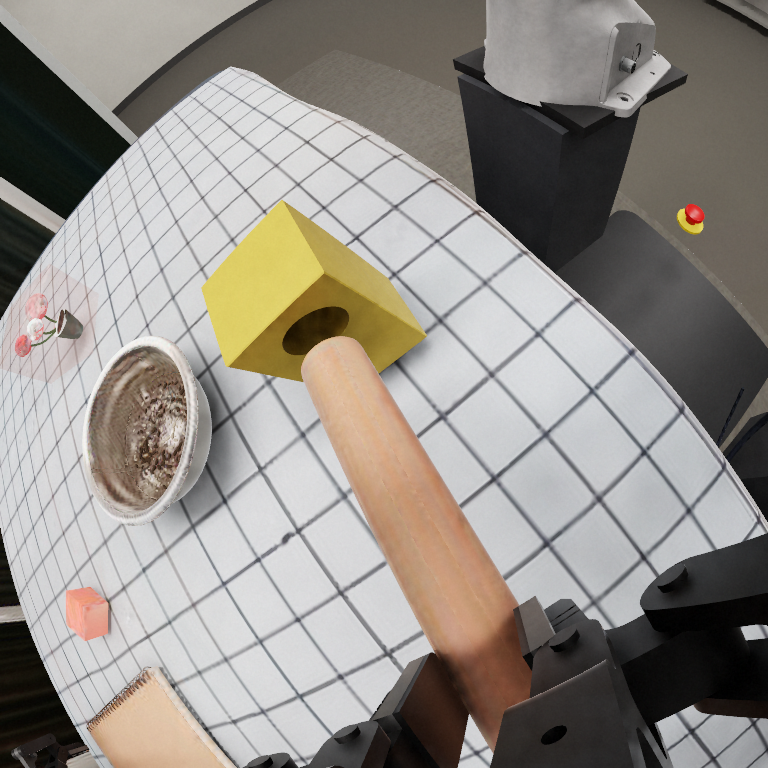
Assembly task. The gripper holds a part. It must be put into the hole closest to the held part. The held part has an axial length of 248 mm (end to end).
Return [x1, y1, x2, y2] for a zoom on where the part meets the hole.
[170, 210, 480, 520]
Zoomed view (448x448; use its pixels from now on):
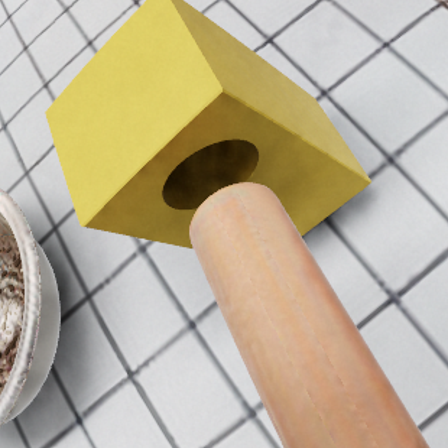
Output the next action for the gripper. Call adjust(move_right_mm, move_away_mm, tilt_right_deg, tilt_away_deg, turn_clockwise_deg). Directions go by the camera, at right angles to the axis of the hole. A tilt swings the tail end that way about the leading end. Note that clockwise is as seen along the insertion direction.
adjust(0.1, 6.4, 0, 15, 0)
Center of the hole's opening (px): (211, 176)
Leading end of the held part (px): (230, 214)
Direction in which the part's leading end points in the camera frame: [-0.42, -0.70, 0.58]
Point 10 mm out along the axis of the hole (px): (224, 201)
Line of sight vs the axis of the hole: 58 degrees
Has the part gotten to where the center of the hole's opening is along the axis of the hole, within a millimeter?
No
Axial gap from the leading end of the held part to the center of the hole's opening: 18.2 mm
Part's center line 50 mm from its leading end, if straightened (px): (314, 372)
